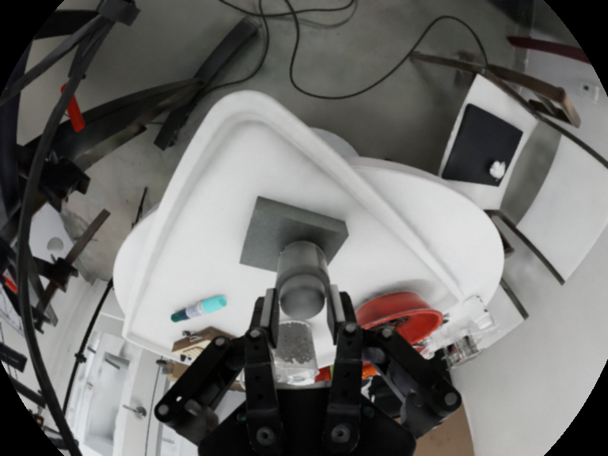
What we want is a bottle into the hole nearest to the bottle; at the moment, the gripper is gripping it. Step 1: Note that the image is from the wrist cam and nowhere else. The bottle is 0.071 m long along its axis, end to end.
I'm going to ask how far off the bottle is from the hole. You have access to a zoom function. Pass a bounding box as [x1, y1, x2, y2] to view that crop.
[190, 210, 360, 380]
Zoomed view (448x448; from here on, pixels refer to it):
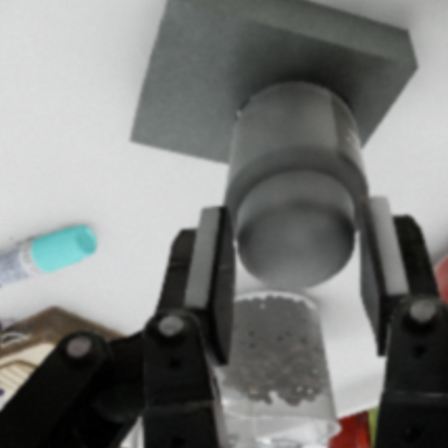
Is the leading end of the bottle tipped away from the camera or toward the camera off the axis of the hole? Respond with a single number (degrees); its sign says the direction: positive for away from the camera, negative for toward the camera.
+24
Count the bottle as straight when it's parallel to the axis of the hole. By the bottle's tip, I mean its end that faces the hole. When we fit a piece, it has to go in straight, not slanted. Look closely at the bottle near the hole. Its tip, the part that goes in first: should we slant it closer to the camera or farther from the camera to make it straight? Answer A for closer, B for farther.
A
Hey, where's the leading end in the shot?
(294,133)
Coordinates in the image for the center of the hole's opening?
(295,123)
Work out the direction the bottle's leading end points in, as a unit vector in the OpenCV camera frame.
[-0.01, -0.27, 0.96]
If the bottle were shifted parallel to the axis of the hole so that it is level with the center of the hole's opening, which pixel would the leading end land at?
(294,117)
